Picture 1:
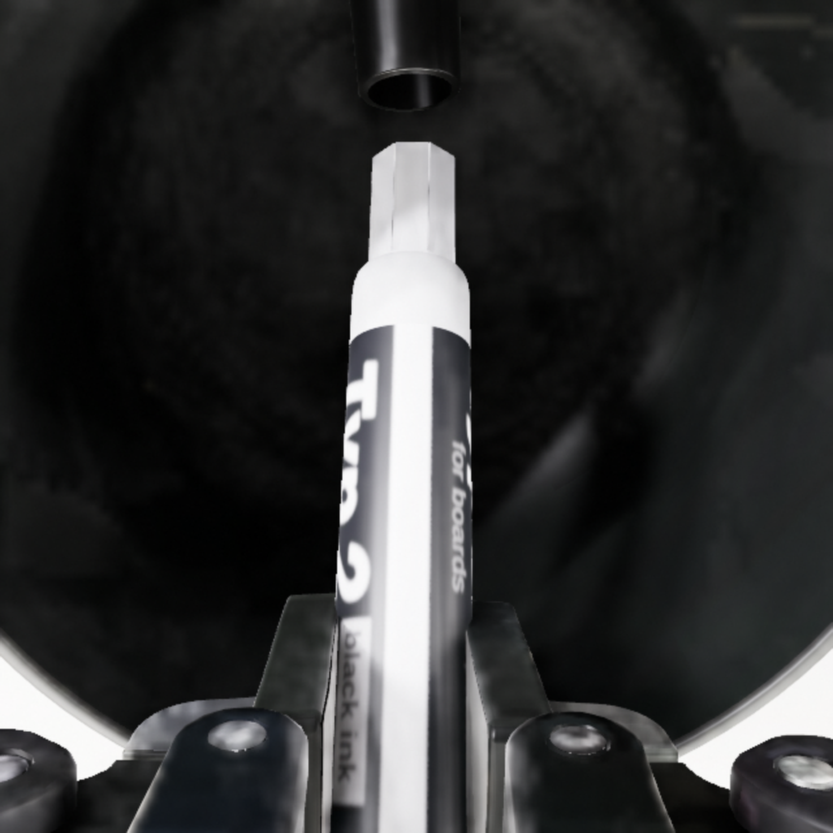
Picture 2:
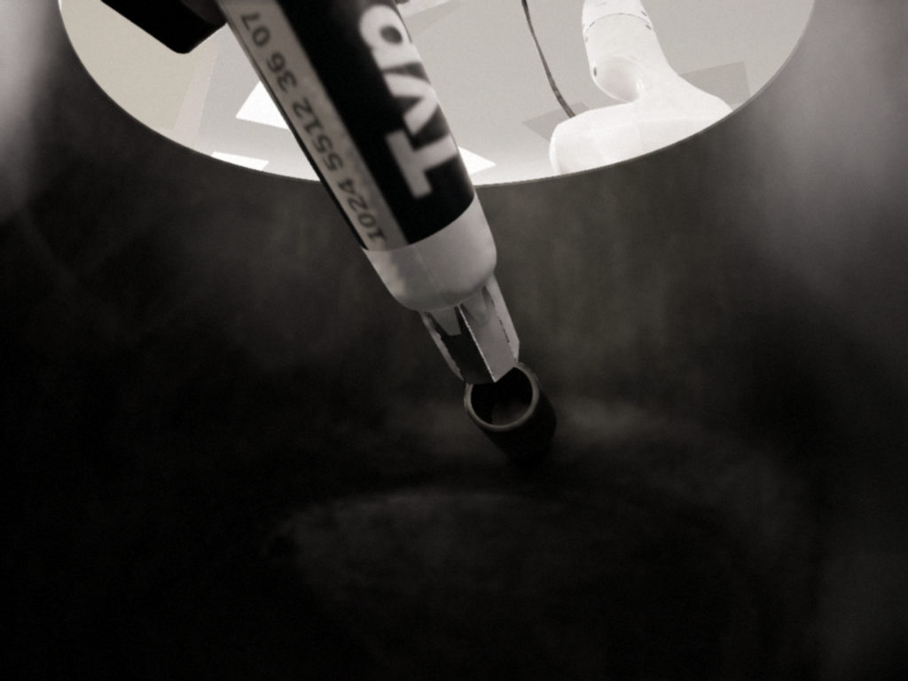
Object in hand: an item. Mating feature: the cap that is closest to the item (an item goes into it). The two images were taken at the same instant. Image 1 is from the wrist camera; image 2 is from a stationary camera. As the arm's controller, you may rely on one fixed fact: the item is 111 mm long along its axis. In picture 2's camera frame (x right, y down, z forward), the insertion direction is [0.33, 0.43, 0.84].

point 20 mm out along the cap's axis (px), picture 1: (417, 217)
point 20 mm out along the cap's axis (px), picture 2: (473, 356)
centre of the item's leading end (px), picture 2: (485, 356)
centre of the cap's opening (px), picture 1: (409, 91)
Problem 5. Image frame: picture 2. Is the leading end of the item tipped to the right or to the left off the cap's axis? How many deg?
right, 2°
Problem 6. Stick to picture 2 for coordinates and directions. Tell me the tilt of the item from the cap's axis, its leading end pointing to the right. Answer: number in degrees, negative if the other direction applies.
2
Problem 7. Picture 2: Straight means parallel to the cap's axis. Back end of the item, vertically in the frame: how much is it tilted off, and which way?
16°, up
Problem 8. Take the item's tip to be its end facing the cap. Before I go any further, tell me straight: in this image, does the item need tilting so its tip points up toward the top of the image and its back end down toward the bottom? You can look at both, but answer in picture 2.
Yes
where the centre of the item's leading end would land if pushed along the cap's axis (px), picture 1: (409, 83)
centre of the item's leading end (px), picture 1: (414, 167)
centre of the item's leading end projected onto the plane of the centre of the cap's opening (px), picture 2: (501, 380)
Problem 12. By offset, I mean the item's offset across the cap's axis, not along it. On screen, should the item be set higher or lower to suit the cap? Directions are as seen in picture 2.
lower
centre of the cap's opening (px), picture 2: (501, 394)
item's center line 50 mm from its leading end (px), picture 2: (348, 79)
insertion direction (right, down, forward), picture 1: [-0.06, -1.00, 0.07]
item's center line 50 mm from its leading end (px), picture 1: (407, 484)
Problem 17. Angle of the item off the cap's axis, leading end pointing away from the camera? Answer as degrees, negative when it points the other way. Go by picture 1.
16
